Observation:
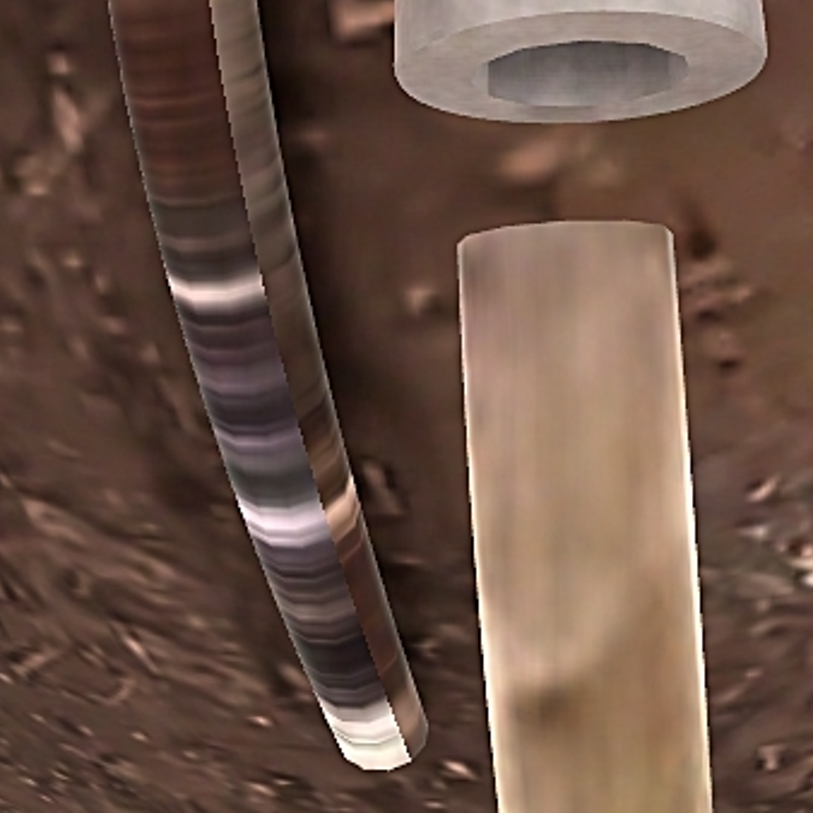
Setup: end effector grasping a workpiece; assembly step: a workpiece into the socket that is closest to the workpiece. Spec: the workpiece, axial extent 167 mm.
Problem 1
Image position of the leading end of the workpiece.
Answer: (565, 239)

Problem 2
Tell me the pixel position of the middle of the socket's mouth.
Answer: (581, 77)

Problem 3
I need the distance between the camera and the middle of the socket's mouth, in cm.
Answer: 8.2 cm

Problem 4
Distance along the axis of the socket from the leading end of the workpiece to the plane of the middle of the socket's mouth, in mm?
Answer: 14.3 mm

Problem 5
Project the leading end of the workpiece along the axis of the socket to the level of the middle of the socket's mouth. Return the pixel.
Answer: (557, 79)

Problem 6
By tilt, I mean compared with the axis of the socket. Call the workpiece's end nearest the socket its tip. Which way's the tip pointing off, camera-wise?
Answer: Away from the camera.

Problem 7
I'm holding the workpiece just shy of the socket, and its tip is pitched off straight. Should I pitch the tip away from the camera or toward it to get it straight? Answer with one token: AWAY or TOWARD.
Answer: TOWARD

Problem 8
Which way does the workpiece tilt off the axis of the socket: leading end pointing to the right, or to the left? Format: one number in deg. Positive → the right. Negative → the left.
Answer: 0

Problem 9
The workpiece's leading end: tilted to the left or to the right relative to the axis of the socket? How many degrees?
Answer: 0°

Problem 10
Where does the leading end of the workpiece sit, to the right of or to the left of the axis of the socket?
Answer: left

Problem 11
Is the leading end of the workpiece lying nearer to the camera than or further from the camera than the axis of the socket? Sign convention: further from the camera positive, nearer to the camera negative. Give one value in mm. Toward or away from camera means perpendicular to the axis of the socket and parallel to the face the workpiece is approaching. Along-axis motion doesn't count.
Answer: 0.4

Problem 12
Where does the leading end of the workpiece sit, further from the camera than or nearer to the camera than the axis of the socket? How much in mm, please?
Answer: 0.4 mm further
